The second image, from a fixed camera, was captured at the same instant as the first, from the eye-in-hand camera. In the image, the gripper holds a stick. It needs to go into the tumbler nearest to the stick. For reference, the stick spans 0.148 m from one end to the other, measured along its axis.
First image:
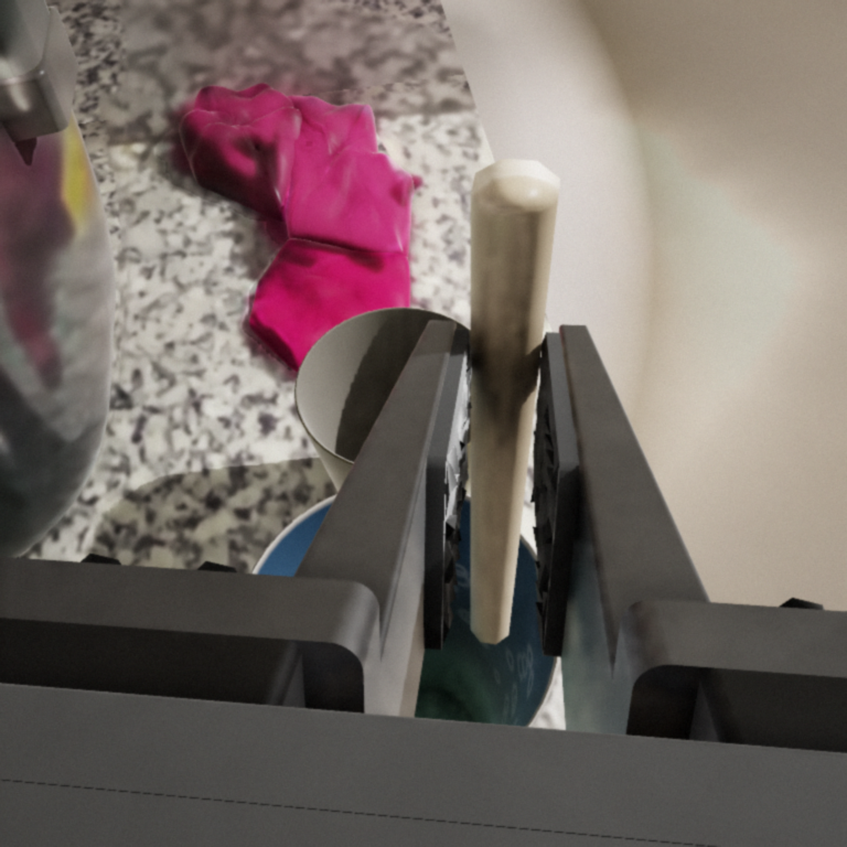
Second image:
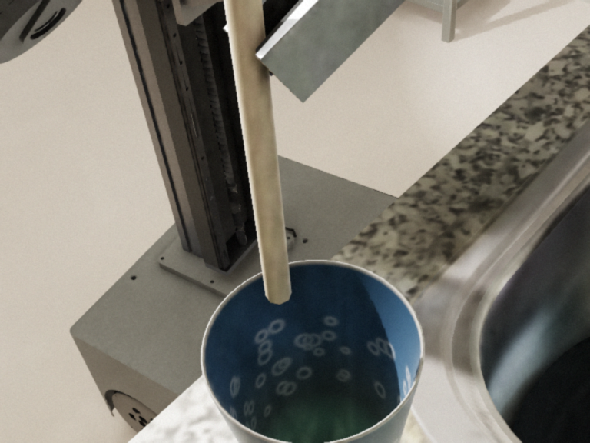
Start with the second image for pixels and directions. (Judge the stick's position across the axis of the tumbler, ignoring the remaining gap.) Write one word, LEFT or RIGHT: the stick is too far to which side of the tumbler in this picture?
LEFT
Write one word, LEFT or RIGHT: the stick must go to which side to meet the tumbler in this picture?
RIGHT
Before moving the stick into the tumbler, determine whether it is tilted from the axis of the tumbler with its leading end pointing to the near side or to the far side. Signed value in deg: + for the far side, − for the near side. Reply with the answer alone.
0
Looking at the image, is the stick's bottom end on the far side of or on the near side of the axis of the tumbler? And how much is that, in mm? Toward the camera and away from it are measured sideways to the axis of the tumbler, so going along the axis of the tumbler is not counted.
far side, 23.3 mm
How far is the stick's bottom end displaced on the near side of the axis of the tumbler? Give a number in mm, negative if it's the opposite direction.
-23.3
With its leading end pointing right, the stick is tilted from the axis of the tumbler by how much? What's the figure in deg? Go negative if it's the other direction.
-1
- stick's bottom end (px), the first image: (490, 624)
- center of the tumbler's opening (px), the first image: (396, 621)
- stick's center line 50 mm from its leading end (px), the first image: (495, 544)
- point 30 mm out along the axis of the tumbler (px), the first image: (389, 576)
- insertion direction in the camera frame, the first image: [0.03, 0.57, 0.82]
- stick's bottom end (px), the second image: (278, 294)
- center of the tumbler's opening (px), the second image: (311, 343)
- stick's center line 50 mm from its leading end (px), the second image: (268, 209)
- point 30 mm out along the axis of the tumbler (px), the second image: (305, 296)
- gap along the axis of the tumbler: 5.3 mm
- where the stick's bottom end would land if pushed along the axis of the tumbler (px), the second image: (279, 302)
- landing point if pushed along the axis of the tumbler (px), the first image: (489, 631)
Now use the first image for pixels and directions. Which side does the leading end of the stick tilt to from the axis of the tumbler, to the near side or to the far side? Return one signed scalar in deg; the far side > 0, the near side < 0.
1
